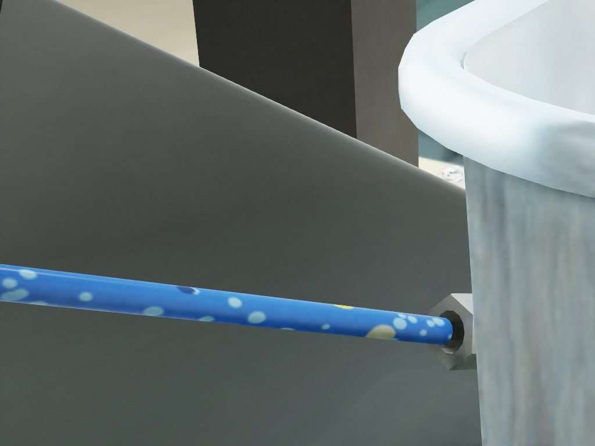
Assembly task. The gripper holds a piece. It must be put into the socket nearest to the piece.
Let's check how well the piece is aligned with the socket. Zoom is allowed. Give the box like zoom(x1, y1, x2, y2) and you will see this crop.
zoom(360, 270, 500, 410)
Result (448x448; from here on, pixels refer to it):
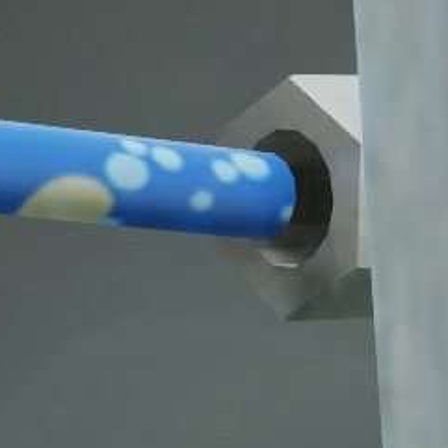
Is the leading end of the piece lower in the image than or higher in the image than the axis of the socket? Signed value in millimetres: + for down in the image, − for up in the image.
0
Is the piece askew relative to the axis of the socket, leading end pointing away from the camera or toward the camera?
away
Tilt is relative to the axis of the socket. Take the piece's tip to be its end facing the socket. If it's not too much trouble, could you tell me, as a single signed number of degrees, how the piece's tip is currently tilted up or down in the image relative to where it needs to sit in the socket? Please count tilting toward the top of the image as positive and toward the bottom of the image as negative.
-5°
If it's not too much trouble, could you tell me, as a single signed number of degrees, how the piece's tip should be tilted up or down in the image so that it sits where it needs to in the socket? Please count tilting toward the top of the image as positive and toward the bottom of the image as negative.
+5°
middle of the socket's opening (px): (285, 197)
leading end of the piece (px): (264, 196)
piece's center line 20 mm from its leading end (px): (83, 176)
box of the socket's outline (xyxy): [238, 129, 333, 266]
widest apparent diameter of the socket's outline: 138 px
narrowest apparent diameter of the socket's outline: 93 px
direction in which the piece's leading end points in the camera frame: [0.76, 0.13, 0.64]
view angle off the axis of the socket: 47°
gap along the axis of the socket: 2 mm
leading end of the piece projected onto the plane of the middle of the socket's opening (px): (283, 196)
